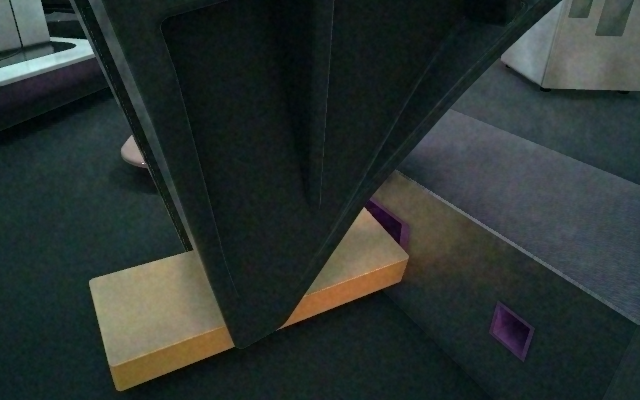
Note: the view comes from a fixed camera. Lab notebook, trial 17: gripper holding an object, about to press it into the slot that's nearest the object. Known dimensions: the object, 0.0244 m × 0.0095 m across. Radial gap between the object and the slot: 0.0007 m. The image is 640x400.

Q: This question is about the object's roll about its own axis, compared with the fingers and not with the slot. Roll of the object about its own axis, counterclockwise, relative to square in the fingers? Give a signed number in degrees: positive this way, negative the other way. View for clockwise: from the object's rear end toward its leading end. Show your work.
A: Across its leading end, its midline runs from [358, 214] to [406, 269]
Square in the fingers, that would run from [357, 220] to [408, 263]
So it's rolled about 11° clockwise
=> -11

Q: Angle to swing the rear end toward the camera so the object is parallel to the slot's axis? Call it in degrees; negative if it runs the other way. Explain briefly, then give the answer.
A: If it were straight, the object would be seen about 58° from end-on
It's seen about 58° from end-on
Its rear end leans 58 - 58 = 0°
=> 0

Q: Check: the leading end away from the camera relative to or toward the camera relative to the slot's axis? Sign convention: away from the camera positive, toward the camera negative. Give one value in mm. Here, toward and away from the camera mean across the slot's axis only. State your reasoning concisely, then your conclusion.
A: Leading end at [380, 240], slot at [372, 219]
Gap along the axis ≈ 0.8 mm
Pushed straight in, it lands at [383, 239]
Its miss has a component of 3.9 px toward the camera
Scale that way ≈ 1.82 px/mm
Offset = 3.9 / 1.82 = 2.1 mm
=> -2.1

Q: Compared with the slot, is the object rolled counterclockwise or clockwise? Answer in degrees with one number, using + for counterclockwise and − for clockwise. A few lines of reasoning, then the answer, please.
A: Across its leading end, its midline runs from [358, 214] to [406, 269]
Matched to the slot, that would run from [357, 220] to [408, 262]
So it's rolled about 11° clockwise
=> -11

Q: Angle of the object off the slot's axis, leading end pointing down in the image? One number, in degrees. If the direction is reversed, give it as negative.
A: -1

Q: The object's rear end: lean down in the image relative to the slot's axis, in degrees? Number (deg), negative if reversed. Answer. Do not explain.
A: 1

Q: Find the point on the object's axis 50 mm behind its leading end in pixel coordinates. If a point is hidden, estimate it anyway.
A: [214, 296]

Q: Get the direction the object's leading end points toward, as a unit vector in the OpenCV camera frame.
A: [0.86, -0.23, 0.45]

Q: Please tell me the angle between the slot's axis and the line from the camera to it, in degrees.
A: 58 degrees

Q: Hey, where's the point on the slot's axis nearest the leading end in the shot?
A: [370, 220]
